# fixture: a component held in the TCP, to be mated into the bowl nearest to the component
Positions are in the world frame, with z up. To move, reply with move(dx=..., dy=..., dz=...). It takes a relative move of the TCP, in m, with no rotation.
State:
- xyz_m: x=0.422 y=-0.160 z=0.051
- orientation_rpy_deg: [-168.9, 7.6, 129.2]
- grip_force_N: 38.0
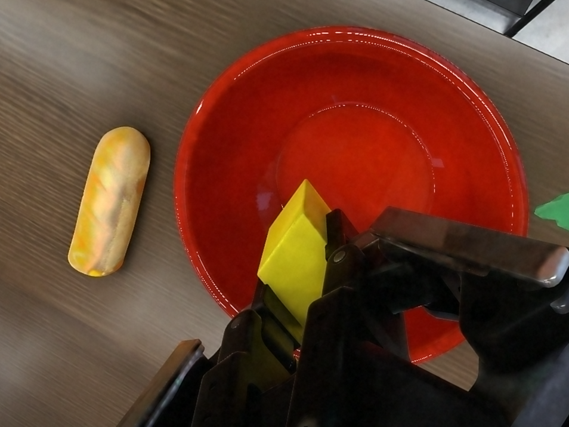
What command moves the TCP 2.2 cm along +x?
move(dx=0.022, dy=0.000, dz=0.000)
